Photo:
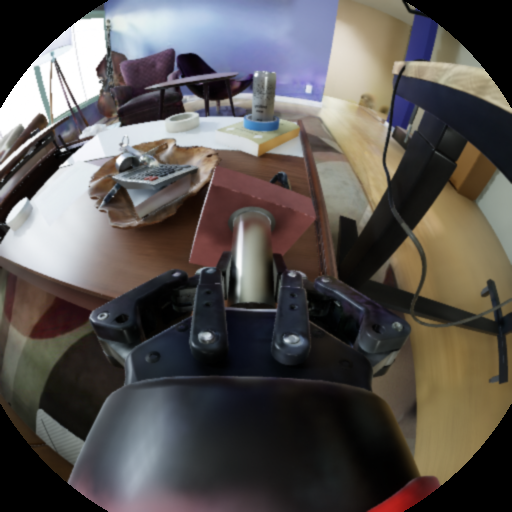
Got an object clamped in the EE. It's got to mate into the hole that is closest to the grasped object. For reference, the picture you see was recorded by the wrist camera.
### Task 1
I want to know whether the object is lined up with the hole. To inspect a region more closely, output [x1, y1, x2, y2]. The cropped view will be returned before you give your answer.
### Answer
[210, 200, 360, 350]
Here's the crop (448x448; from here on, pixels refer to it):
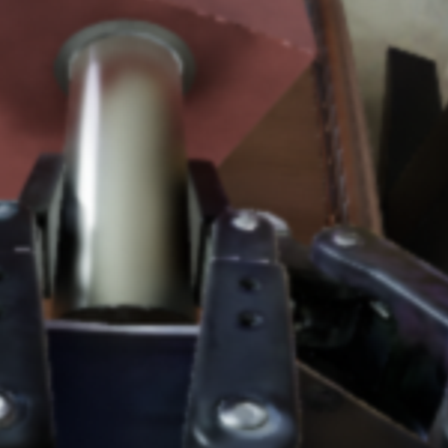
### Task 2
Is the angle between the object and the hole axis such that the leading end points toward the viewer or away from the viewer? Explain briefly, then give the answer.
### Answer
If it were straight, the object would be seen about 47° from end-on
It's seen about 44° from end-on
Its tail end leans 47 - 44 = 3° toward the viewer, so its leading end points away from the viewer
=> away
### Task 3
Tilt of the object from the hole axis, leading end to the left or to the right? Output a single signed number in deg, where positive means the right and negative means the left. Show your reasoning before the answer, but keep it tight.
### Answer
Leading end at [125, 76]
50 mm back along its center line: [124, 226]
If it were straight, that would be at [126, 230]
The difference has a component of 1.8 px to the left
At about 4.21 px/mm, that's 1.8 / 4.21 = 0.4 mm
Its tail end leans asin(0.4 / 50) = 0° that way
=> 0
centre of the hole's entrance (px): [125, 72]
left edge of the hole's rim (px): [68, 73]
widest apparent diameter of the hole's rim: 113 px
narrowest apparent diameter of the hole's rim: 78 px
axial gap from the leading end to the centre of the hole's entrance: 1.8 mm
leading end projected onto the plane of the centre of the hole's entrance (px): [125, 72]
